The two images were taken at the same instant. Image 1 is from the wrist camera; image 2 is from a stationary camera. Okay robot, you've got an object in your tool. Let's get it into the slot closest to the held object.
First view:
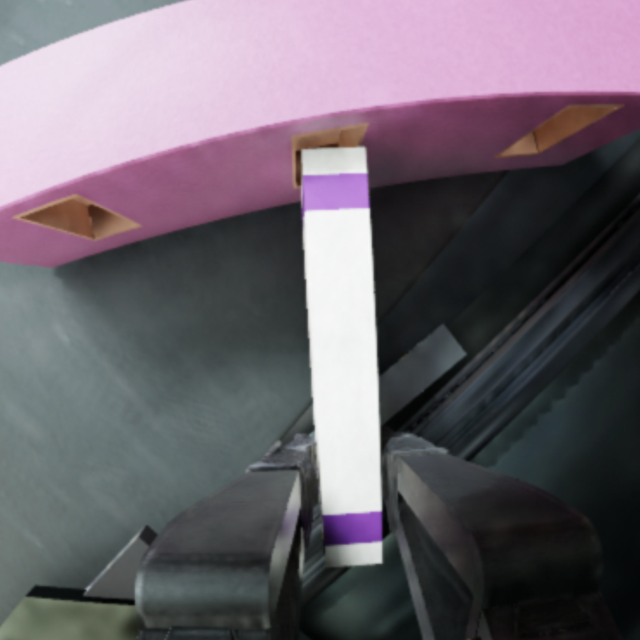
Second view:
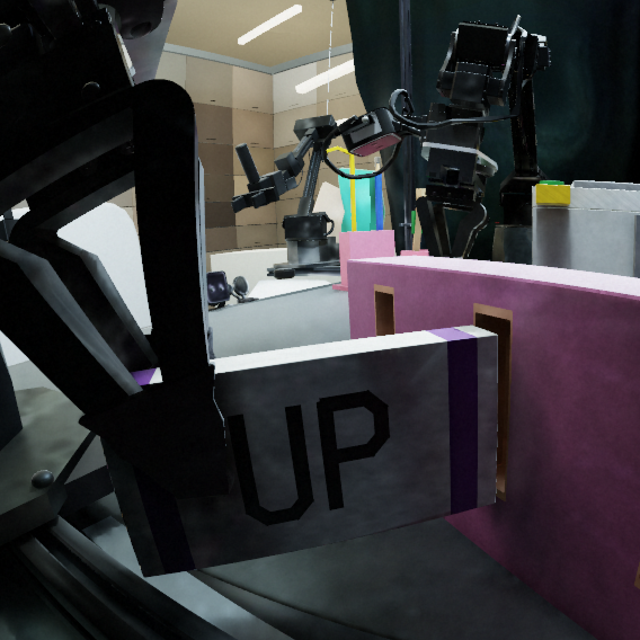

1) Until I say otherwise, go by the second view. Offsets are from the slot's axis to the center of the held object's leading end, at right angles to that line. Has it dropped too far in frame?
Yes
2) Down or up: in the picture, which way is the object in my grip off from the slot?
down
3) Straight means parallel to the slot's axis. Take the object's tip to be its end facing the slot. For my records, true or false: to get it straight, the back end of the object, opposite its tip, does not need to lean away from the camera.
True
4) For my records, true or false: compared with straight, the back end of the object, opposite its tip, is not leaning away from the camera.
False
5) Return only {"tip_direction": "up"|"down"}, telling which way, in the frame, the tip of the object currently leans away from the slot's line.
{"tip_direction": "down"}
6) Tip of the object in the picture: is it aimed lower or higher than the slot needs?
lower
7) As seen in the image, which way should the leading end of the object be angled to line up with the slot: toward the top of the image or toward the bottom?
top
